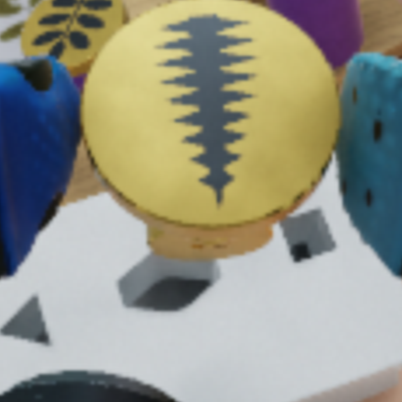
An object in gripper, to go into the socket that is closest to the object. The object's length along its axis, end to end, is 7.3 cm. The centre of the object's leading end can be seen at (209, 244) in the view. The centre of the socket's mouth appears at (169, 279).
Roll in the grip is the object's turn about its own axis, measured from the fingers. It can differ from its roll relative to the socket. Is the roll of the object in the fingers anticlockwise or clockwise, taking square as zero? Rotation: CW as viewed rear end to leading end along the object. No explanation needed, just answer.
Anticlockwise

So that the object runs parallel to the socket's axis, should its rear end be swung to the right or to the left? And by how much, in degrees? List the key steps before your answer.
Leading end at (209, 244)
50 mm back along its center line: (210, 162)
If it were straight, that would be at (213, 162)
The difference has a component of 3.6 px to the left
At about 5.62 px/mm, that's 3.6 / 5.62 = 0.6 mm
Its rear end leans asin(0.6 / 50) = 1° that way, so its leading end points to the right
Answer: 1 deg right
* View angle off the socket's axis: 15 deg
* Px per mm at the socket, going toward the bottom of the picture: 3.4
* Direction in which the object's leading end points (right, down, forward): [0.01, 0.30, 0.95]
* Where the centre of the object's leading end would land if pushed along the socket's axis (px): (207, 280)
